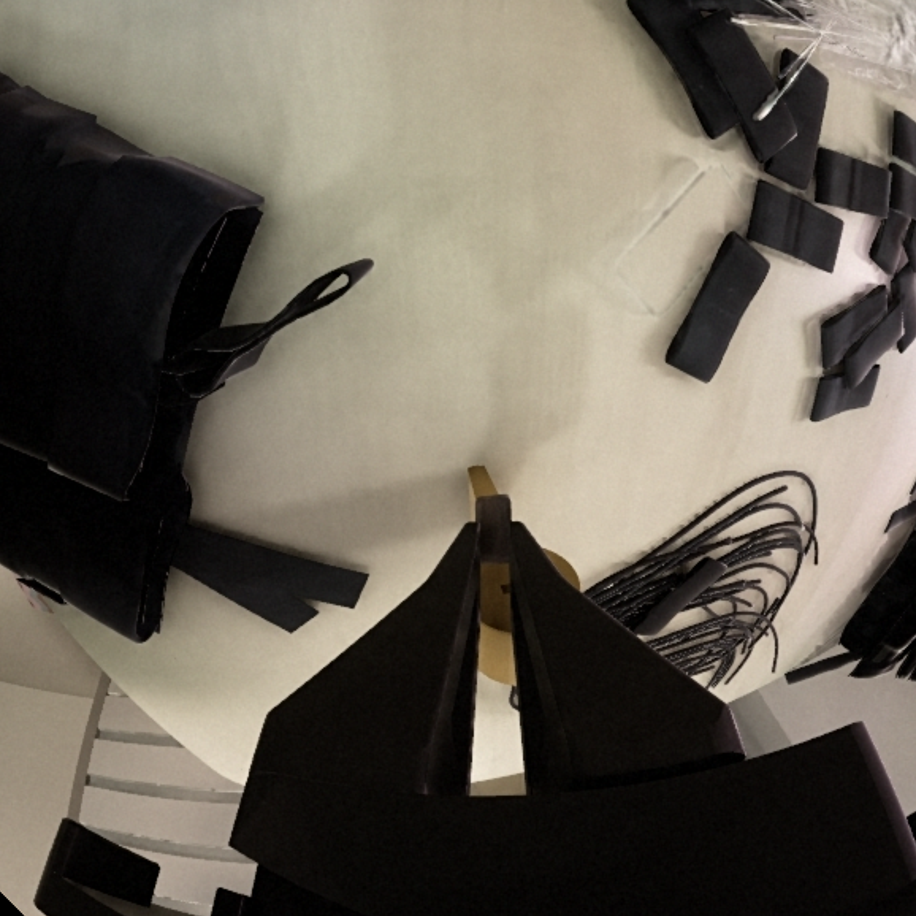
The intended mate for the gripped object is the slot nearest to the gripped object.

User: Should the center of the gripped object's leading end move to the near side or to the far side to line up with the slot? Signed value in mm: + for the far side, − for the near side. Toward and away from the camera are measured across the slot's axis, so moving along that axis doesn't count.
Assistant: 2.5
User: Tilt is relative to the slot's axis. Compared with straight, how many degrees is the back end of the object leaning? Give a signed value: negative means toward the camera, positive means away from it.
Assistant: +7°
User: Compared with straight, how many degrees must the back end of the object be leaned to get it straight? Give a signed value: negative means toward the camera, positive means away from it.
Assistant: -7°
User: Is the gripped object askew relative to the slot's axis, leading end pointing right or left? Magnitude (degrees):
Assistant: right, 1 degree
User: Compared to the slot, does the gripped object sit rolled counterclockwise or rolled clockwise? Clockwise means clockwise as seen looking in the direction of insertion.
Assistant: clockwise
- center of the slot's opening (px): (521, 585)
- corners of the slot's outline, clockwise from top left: (500, 585), (538, 577), (542, 585), (503, 594)
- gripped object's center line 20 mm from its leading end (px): (491, 496)
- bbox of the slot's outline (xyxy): [500, 577, 542, 594]
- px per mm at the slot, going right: 3.6
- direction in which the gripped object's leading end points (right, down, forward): [0.04, 0.92, 0.38]
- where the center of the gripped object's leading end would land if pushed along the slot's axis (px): (495, 592)
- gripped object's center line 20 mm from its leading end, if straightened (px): (492, 503)
